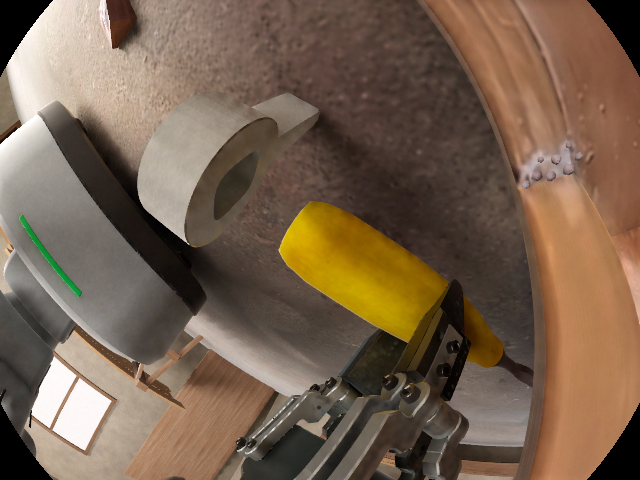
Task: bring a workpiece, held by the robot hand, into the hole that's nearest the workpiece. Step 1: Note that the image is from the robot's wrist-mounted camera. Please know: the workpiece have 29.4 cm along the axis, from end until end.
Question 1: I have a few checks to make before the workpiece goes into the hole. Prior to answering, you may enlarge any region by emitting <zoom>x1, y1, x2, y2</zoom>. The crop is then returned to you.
<zoom>50, 50, 430, 430</zoom>
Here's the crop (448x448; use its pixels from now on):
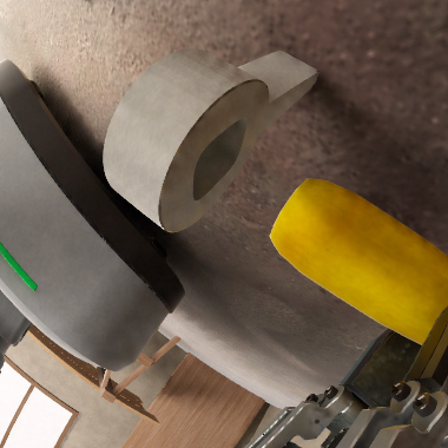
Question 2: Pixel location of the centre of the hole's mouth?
(220, 159)
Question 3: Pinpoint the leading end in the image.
(285, 206)
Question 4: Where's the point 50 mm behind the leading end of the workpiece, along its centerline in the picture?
(394, 276)
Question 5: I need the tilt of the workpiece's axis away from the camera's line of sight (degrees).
86°
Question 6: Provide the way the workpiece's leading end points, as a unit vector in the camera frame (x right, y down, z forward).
[-0.84, -0.54, -0.06]
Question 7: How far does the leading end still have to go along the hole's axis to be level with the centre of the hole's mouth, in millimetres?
31.3 mm
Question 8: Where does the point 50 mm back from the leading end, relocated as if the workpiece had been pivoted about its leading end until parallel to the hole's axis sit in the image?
(394, 276)
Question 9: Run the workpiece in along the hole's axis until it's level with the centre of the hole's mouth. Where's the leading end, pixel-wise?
(218, 162)
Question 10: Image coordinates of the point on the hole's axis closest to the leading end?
(287, 203)
